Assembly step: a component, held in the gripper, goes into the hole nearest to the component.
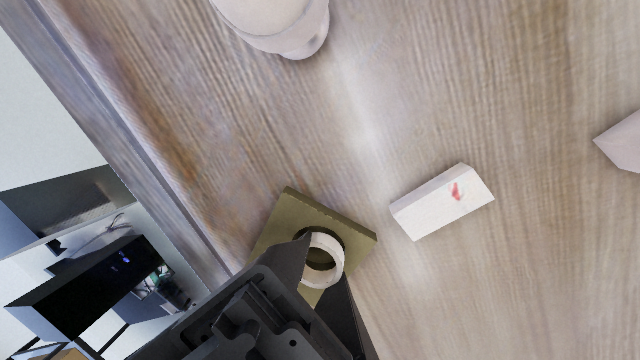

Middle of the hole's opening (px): [317, 249]
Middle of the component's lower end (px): [319, 254]
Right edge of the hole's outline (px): [344, 255]
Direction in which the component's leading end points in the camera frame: [0.20, -0.25, 0.95]
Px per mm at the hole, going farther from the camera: 0.9
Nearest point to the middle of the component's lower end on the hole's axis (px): [317, 252]
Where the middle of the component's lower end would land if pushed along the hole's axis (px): [320, 251]

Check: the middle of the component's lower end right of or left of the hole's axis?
Right

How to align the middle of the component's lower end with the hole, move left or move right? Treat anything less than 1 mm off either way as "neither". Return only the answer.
Left

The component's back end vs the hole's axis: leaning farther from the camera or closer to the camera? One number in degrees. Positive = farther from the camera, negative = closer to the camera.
-5.2

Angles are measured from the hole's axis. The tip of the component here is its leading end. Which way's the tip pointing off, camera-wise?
Away from the camera.
